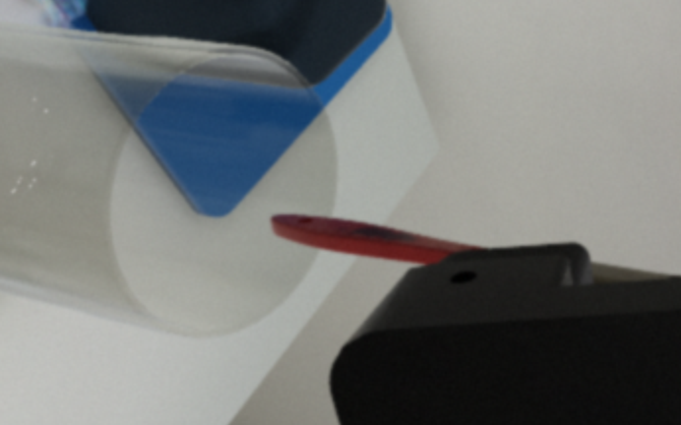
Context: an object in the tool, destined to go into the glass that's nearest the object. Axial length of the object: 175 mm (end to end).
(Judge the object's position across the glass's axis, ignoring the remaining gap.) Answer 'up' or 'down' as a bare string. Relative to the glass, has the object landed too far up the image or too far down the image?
down
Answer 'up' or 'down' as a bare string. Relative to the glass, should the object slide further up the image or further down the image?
up
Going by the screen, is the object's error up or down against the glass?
The error is down on the screen.
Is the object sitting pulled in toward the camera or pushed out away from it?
Pushed out away from the camera, 9.9 mm.
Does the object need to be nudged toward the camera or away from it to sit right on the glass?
Toward it
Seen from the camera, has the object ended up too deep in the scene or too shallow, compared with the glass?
Too deep
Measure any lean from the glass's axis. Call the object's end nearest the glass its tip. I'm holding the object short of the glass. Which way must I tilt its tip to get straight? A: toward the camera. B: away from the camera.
A
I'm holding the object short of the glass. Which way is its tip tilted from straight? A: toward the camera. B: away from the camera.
B
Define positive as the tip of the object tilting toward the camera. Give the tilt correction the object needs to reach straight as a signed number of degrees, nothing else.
14
